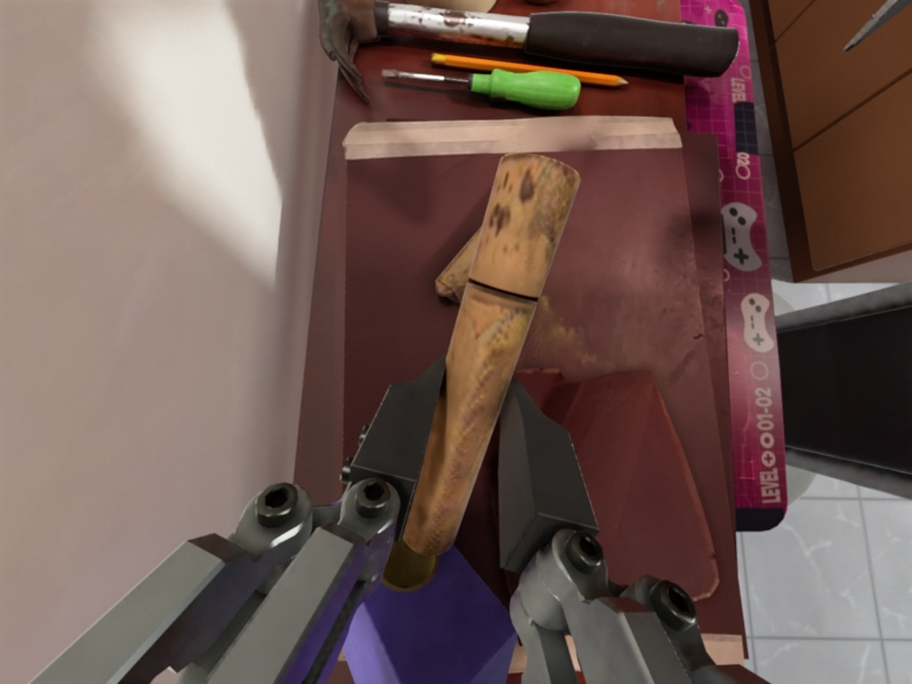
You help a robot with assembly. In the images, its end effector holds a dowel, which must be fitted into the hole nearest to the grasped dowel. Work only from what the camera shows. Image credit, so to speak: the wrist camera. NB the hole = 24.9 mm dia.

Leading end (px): (428, 529)
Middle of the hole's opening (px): (407, 557)
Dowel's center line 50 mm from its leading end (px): (458, 431)
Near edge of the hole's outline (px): (403, 587)
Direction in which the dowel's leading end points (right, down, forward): [-0.26, 0.92, 0.30]
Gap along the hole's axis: 18 mm
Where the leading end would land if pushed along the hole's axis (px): (424, 561)

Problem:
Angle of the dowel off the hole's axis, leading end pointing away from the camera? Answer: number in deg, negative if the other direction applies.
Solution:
1

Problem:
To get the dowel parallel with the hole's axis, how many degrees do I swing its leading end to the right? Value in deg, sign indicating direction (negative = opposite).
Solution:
8

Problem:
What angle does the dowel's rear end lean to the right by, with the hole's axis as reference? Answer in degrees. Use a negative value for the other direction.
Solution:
8
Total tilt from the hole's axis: 8°
